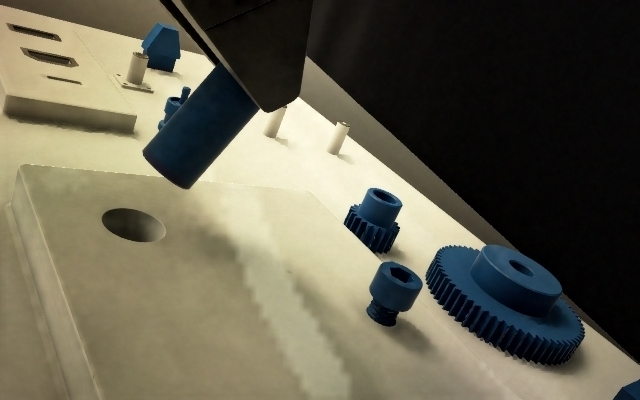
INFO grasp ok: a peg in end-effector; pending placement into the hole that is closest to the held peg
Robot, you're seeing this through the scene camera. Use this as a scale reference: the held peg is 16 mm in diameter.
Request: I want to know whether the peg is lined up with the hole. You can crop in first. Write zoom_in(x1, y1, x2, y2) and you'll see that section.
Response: zoom_in(40, 0, 340, 300)
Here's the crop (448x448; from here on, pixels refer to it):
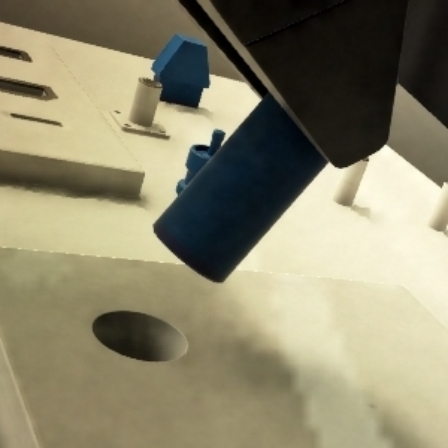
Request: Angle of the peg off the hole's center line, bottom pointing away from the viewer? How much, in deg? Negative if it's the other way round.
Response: -12
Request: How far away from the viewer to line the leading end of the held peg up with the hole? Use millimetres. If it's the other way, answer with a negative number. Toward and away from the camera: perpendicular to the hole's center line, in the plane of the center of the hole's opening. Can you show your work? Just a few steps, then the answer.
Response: Bottom at [187, 255], hole at [141, 335]
Gap along the axis ≈ 15.8 mm
Pushed straight in, it lands at [163, 329]
Its miss has a component of 11.7 px away from the viewer
Scale that way ≈ 2.64 px/mm
Offset = 11.7 / 2.64 = 4.4 mm
Answer: -4.4
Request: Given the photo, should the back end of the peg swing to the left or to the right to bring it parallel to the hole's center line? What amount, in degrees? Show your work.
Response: Bottom at [187, 255]
30 mm back along its center line: [296, 130]
If it were straight, that would be at [235, 99]
The difference has a component of 69.1 px to the right
At about 5.89 px/mm, that's 69.1 / 5.89 = 11.7 mm
Its back end leans asin(11.7 / 30) = 23° that way, so its bottom points to the left
Answer: left, 23 degrees
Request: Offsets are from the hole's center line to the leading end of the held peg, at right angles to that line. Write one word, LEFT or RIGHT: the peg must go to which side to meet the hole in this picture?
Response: LEFT
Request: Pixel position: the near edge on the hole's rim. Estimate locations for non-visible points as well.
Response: [133, 358]
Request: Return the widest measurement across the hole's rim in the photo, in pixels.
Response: 96 px
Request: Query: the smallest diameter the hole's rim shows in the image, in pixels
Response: 46 px
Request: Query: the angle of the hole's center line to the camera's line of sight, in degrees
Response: 61 degrees
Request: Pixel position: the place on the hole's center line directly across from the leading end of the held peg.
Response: [164, 259]
